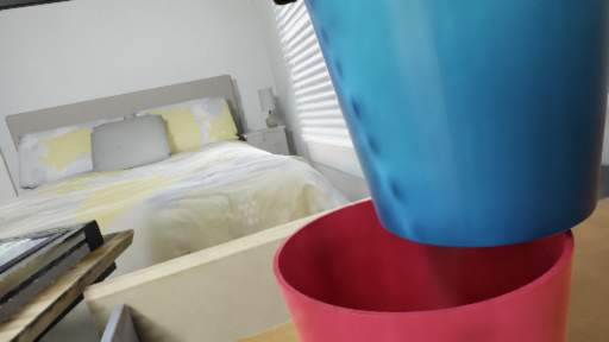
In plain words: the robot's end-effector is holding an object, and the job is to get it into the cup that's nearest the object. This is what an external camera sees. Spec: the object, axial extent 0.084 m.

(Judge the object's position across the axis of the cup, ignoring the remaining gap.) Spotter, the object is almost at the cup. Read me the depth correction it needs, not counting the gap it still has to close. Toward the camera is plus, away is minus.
+12.2 mm

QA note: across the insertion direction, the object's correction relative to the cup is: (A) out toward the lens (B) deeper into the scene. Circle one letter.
A

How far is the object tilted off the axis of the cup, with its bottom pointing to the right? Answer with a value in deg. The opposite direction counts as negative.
1.0

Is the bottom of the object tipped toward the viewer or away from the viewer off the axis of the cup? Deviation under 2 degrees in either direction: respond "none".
none
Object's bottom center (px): [475, 204]
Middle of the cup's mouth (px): [406, 233]
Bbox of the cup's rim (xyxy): [278, 191, 565, 312]
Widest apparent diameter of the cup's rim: 288 px
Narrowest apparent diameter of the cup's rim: 118 px
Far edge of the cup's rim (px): [409, 193]
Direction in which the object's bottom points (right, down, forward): [0.23, 0.95, 0.20]
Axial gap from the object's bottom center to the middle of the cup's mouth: 2.2 mm
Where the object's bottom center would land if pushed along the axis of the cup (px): [476, 211]
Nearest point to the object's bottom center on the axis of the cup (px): [405, 226]
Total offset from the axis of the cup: 23.1 mm
